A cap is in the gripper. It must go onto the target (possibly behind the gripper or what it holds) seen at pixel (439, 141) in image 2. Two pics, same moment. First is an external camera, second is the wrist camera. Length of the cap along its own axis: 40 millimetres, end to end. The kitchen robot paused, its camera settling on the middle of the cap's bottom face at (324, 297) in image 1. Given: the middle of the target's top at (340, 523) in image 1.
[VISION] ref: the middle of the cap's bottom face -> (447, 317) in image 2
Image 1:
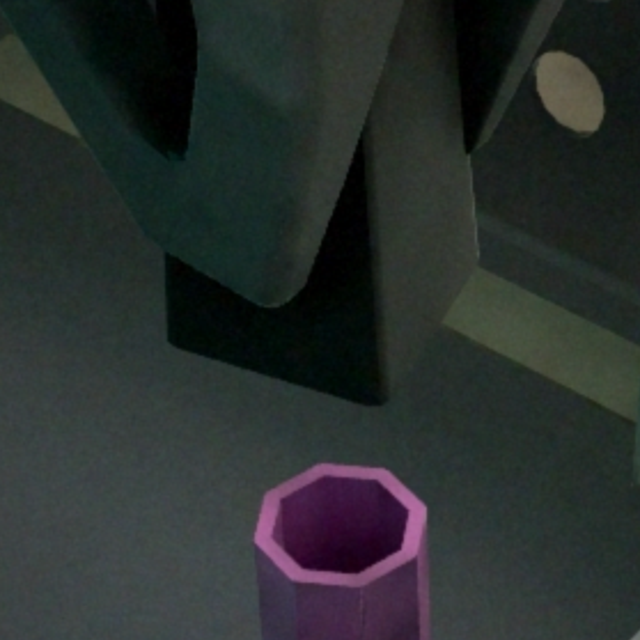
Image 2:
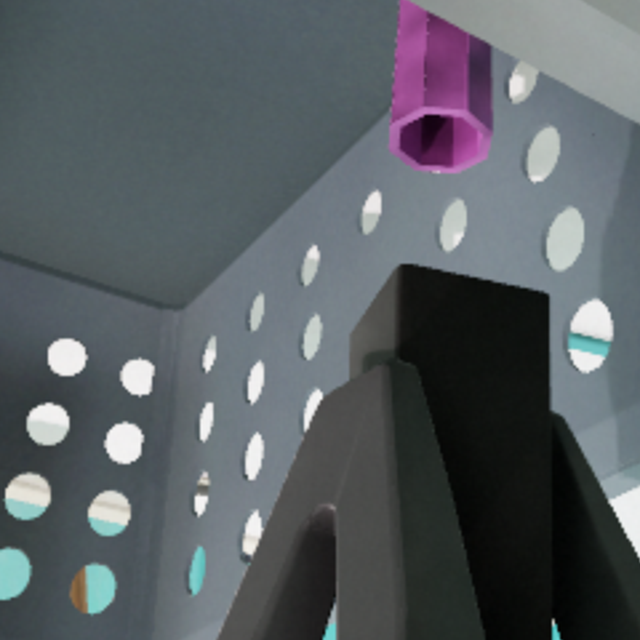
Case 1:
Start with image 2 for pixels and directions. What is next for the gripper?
Move the cap 2 mm left. Then guide it straight on.
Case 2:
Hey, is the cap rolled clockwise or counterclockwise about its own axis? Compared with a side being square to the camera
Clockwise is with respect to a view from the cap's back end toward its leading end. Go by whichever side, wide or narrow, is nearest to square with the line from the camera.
Clockwise
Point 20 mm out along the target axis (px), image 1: (331, 355)
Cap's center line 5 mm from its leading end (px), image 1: (321, 252)
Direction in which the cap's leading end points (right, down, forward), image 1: [0.02, 0.71, 0.70]
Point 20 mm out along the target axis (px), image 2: (435, 262)
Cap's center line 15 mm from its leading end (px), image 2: (446, 434)
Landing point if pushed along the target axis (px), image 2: (451, 142)
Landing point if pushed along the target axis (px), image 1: (338, 537)
